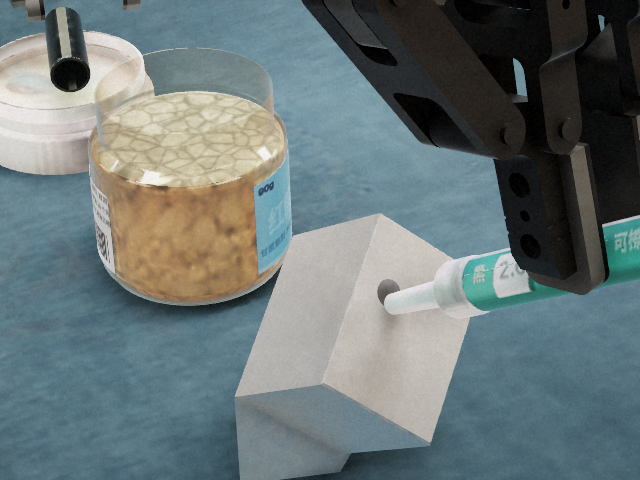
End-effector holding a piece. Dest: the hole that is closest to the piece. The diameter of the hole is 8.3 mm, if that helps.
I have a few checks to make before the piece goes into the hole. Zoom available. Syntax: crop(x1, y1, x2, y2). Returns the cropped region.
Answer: crop(370, 260, 470, 360)
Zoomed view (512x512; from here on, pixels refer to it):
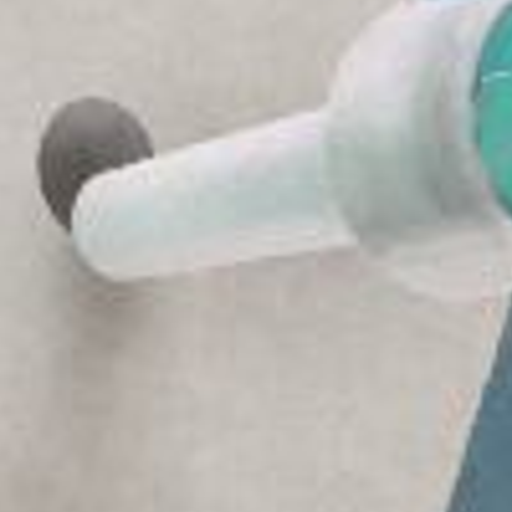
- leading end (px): (116, 226)
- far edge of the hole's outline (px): (156, 159)
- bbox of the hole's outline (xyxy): [37, 96, 157, 246]
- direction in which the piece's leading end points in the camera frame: [-0.54, 0.16, 0.83]
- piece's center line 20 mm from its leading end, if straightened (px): (339, 183)
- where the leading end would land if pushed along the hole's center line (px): (107, 228)
